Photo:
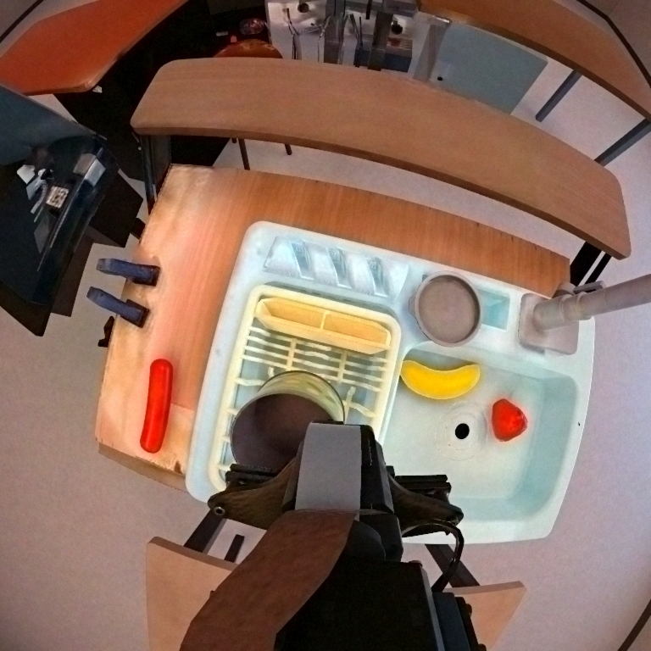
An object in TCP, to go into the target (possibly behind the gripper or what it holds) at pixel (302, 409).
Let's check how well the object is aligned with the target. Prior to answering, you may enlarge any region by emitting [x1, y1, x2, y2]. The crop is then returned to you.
[50, 190, 450, 590]
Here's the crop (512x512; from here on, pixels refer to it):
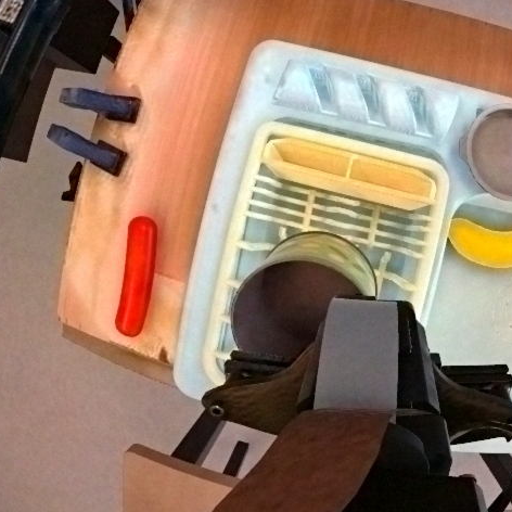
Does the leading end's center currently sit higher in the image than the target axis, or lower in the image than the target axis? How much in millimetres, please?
1 mm lower
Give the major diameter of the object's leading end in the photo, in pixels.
119
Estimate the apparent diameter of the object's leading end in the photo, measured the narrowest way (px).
110
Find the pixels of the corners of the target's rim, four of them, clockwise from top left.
(264, 129), (442, 172), (381, 418), (209, 376)
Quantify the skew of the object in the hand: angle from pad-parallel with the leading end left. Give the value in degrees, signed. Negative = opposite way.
+1
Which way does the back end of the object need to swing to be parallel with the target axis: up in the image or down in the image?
Up
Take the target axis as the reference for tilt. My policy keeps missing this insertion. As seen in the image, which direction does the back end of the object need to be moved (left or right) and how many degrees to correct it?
Right, 4 degrees
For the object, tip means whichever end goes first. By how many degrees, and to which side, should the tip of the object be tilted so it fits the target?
4° to the left
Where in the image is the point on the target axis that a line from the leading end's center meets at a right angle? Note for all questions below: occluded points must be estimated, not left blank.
(320, 287)
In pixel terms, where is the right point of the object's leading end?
(377, 290)
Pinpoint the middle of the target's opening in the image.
(322, 281)
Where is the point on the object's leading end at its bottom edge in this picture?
(319, 342)
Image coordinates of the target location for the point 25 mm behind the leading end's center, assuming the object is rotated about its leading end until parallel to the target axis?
(314, 296)
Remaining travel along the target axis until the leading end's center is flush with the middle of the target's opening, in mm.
Unclear when looking along the axis: probably 18 to 45 mm. A side view would help.
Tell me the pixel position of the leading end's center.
(317, 288)
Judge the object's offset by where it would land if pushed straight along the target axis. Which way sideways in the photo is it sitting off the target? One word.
left
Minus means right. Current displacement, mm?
2 mm
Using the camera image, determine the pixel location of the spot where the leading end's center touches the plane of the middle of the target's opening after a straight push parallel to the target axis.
(319, 282)
